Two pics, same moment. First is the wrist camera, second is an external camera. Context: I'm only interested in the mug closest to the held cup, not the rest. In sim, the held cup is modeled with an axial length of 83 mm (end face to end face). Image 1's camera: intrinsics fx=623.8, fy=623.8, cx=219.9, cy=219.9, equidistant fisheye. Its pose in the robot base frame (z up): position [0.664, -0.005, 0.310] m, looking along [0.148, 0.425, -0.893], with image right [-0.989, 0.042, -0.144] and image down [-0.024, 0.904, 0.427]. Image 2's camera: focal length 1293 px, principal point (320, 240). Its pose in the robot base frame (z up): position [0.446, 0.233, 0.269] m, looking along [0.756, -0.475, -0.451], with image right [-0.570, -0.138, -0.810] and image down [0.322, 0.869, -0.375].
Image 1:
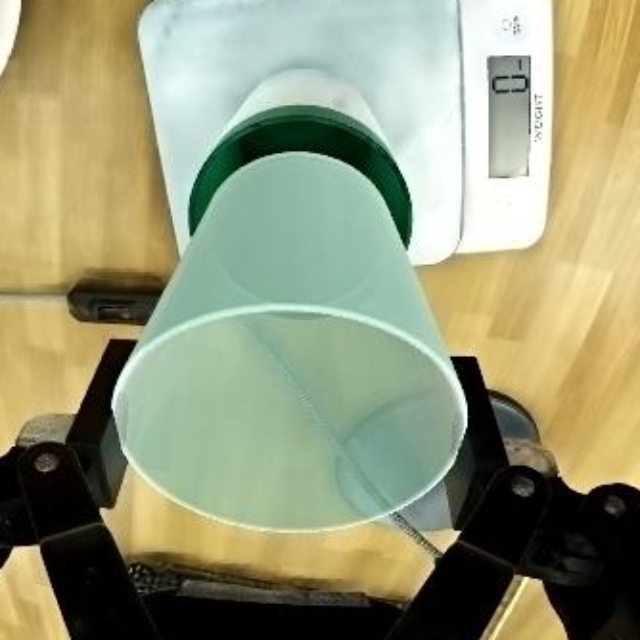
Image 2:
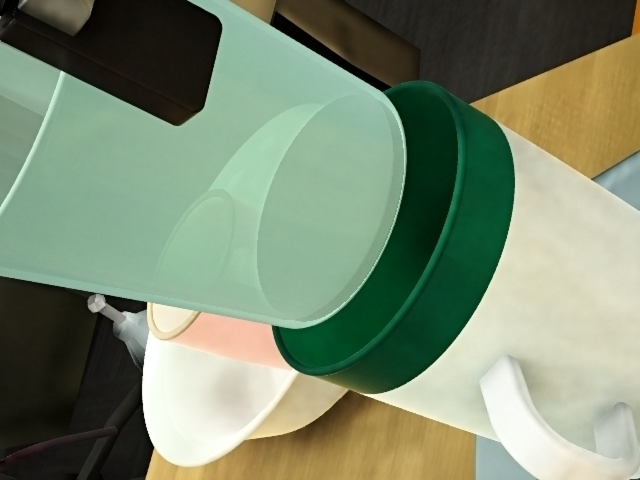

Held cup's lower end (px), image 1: (298, 234)
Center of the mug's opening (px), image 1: (299, 226)
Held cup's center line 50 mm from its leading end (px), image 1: (293, 342)
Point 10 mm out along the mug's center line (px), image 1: (298, 240)
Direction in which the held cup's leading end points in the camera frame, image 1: [0.13, -0.52, 0.85]
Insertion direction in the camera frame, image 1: [0.14, -0.43, 0.89]
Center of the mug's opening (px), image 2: (358, 224)
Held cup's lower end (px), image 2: (330, 207)
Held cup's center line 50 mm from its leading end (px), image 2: (140, 137)
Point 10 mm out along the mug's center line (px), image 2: (323, 207)
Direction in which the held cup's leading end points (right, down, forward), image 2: [0.81, 0.29, 0.51]
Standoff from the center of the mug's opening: 0.80 cm
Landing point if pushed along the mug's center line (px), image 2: (357, 220)
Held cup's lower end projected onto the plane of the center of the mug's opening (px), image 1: (298, 223)
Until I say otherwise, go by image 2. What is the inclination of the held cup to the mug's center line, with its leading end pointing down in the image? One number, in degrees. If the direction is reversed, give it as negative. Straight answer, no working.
-5
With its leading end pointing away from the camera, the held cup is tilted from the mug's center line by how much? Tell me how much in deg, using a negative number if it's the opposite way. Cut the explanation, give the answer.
+4
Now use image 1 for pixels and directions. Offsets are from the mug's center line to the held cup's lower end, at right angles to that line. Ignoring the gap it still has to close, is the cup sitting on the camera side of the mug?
Yes
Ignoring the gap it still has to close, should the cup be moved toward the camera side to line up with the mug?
No
